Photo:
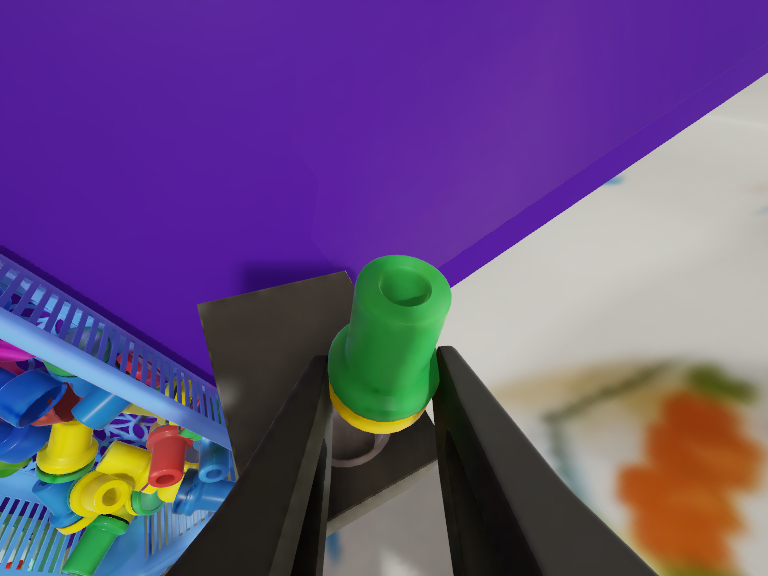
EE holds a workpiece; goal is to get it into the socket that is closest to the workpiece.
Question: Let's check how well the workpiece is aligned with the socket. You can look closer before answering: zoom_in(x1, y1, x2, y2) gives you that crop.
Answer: zoom_in(230, 260, 500, 530)
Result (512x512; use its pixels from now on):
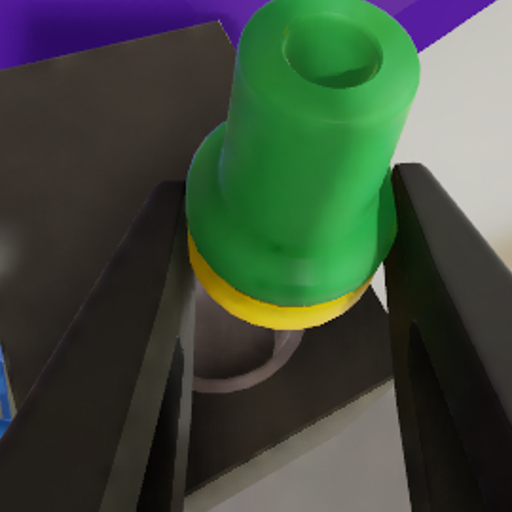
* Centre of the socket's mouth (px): (217,289)
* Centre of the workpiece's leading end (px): (283,233)
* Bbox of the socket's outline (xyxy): [132, 213, 298, 379]
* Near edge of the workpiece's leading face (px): (251,325)
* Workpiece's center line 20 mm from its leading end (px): (310,130)
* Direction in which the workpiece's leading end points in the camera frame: [-0.14, 0.68, 0.72]
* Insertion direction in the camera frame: [-0.21, 0.65, 0.73]
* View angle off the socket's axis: 22.4°
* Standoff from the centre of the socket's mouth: 21.8 mm
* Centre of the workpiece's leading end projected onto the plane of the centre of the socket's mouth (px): (252,303)
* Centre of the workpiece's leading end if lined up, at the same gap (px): (241,217)

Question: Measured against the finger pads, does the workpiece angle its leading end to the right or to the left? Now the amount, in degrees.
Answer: Left, 6.7°

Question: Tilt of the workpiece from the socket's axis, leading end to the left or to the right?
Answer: Right

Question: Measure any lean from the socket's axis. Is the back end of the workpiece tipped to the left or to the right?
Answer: left
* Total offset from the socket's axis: 5.3 mm
